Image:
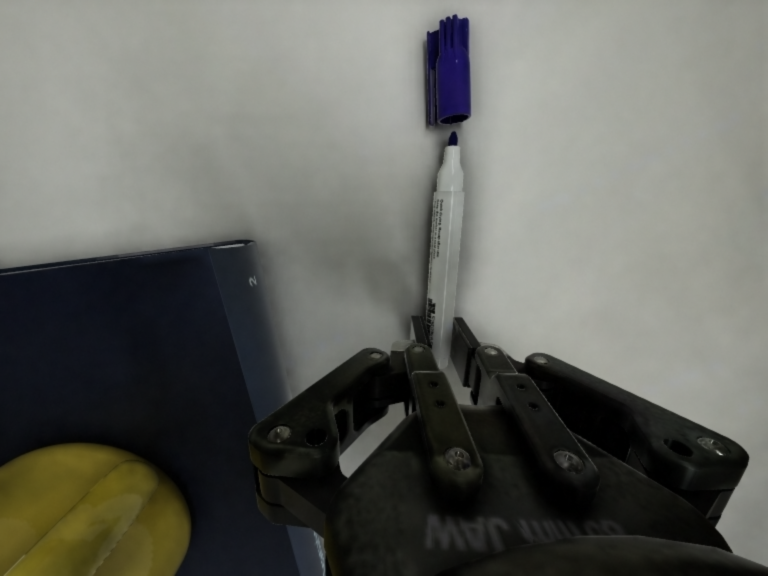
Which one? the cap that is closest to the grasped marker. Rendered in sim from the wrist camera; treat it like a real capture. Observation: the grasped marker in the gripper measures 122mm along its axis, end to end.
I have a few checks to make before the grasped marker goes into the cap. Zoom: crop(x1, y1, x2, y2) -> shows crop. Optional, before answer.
crop(410, 80, 510, 180)
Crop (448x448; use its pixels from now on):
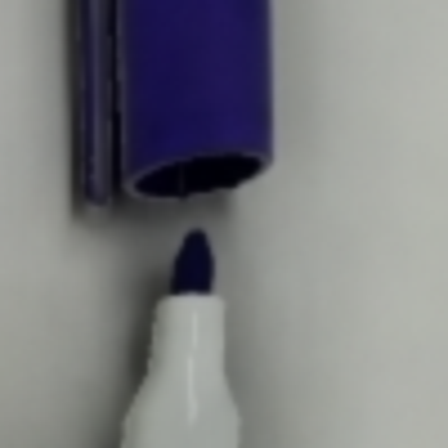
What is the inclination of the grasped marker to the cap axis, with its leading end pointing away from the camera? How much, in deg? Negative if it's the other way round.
4
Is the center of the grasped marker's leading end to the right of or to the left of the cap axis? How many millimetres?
left, 0.3 mm
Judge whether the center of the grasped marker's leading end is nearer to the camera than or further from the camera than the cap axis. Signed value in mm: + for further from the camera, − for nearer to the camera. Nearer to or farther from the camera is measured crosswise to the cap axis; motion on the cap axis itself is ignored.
0.2
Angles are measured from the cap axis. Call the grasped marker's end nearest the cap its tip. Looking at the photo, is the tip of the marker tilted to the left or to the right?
To the right.
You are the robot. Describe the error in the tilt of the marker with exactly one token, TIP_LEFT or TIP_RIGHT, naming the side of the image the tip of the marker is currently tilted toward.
TIP_RIGHT
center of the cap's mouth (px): [197, 176]
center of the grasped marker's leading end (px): [196, 228]
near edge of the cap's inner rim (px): [197, 156]
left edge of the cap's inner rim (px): [134, 187]
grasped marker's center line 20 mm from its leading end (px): [181, 425]
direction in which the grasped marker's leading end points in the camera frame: [0.03, -0.98, -0.20]
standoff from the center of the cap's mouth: 5.0 mm
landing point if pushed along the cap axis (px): [195, 177]
